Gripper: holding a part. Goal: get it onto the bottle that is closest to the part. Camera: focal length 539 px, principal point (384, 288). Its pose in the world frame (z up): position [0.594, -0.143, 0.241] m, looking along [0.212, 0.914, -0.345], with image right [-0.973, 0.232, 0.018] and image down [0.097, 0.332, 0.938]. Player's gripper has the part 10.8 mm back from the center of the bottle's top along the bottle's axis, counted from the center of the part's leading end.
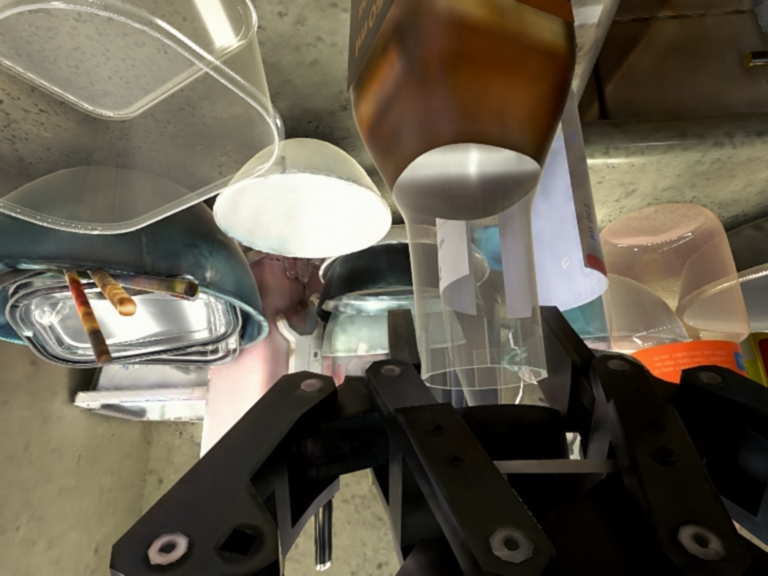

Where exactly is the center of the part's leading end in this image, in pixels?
(485, 419)
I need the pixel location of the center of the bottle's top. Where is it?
(482, 378)
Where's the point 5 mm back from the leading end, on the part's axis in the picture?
(487, 438)
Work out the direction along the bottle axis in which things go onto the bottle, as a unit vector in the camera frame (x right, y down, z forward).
[-0.02, -0.94, 0.34]
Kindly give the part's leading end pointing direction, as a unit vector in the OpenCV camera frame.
[-0.03, -0.91, 0.41]
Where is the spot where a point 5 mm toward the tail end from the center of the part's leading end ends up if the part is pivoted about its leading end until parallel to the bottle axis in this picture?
(487, 438)
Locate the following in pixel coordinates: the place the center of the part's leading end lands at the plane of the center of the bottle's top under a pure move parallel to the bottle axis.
(482, 380)
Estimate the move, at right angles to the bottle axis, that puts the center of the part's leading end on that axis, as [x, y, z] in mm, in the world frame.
[-0.1, -3.4, 0.0]
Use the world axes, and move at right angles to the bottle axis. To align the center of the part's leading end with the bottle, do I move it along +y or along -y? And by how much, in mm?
-y, 3.4 mm
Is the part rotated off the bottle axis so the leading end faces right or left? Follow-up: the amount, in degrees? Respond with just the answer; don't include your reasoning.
Left, 1 degree
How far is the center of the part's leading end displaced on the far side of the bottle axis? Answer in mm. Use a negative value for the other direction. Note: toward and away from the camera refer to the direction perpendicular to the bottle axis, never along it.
+3.4
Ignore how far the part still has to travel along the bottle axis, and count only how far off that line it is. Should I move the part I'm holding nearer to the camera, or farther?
I should move it nearer.
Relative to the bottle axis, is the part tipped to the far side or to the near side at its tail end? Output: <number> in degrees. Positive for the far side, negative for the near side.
-4
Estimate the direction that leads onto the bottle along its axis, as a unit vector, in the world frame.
[0.00, 0.00, -1.00]
